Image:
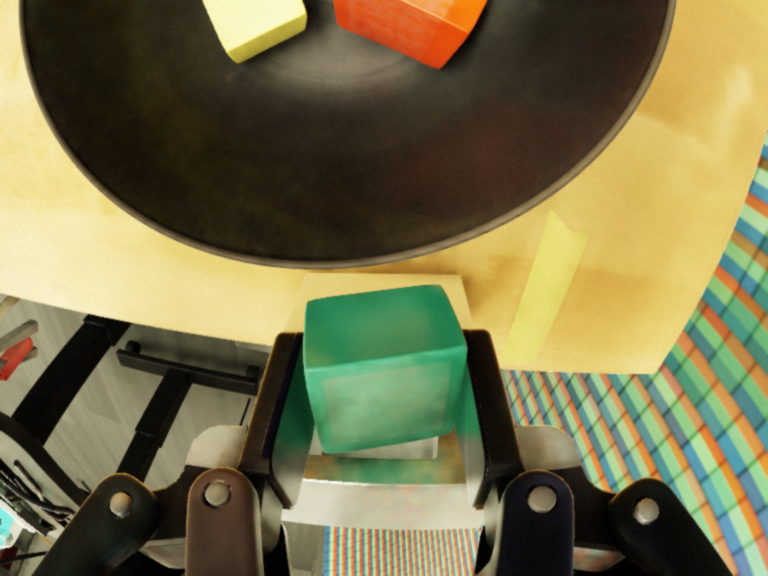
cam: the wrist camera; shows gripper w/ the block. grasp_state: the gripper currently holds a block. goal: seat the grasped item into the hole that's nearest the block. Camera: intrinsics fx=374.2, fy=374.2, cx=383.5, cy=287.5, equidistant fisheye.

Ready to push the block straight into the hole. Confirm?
Not yet. Twist the block 14° clockwise, as seen from its tail end. Shift the block 2 mm left. Then slide it straight in.
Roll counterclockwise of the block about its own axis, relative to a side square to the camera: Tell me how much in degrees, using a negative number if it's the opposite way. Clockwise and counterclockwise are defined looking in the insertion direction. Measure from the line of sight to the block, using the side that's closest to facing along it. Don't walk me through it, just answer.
11
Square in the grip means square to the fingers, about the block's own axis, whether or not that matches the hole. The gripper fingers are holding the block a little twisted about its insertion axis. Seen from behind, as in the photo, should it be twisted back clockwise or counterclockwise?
Clockwise
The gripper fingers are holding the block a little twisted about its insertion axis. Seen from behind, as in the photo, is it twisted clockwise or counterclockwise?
Counterclockwise
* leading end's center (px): (384, 413)
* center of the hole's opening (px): (375, 420)
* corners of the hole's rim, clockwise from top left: (318, 386), (437, 389), (443, 459), (304, 453)
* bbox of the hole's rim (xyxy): [304, 386, 443, 459]
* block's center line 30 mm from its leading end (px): (383, 331)
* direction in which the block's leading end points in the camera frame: [0.00, 0.83, 0.55]
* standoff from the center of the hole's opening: 3 mm
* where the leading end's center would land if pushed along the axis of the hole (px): (384, 420)
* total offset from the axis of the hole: 2 mm
